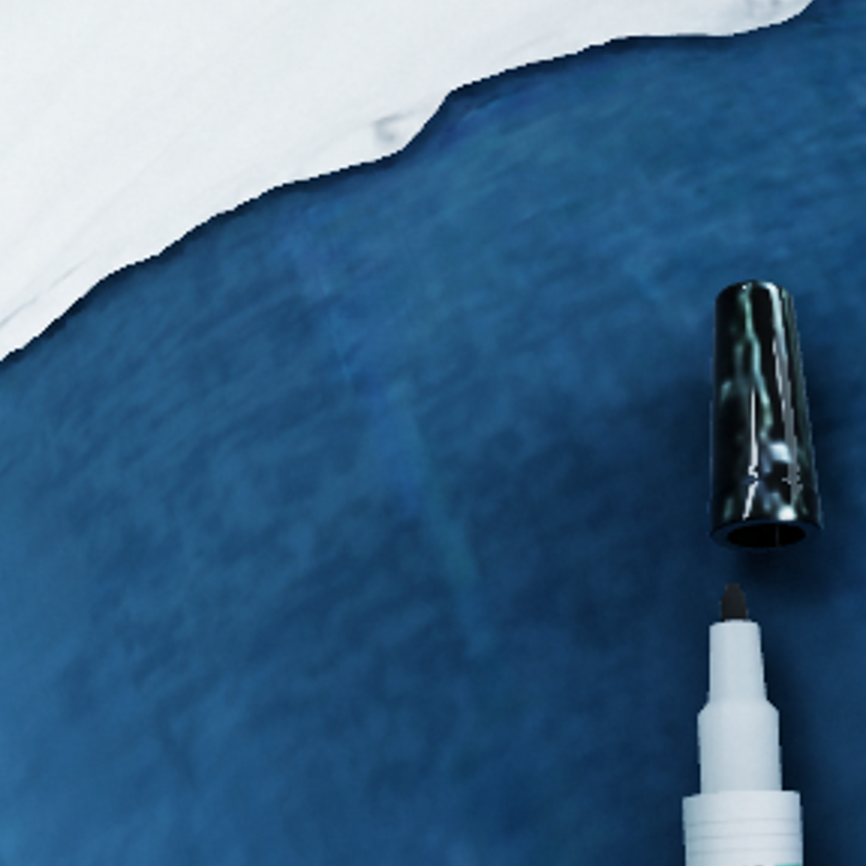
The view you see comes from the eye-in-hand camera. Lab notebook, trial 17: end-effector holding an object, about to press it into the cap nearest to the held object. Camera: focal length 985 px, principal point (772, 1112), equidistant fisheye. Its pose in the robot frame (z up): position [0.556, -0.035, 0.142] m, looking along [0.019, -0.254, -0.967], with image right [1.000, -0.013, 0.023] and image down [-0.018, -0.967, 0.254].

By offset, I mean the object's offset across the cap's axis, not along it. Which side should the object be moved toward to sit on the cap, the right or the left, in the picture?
right
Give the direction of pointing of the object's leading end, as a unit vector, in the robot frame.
[-0.03, 1.00, -0.02]
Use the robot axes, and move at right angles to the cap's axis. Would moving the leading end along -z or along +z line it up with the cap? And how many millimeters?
2 mm -z
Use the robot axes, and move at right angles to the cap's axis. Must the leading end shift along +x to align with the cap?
Yes
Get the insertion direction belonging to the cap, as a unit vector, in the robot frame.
[-0.04, 1.00, 0.00]
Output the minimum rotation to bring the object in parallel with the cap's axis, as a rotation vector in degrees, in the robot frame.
[1, 0, 0]
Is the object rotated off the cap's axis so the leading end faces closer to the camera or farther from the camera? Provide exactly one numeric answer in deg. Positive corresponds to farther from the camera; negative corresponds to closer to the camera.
1
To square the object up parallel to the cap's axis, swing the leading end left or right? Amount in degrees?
0 degrees
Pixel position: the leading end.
(732, 584)
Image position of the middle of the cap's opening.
(765, 536)
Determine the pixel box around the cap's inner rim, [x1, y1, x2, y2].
[726, 523, 805, 547]
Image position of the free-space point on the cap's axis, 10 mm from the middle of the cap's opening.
(769, 598)
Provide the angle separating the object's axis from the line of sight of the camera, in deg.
73
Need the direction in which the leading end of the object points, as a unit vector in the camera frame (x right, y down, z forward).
[-0.04, -0.97, -0.23]
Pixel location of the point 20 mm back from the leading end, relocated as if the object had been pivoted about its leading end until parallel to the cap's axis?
(739, 717)
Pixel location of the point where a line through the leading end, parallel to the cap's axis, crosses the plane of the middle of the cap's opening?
(730, 533)
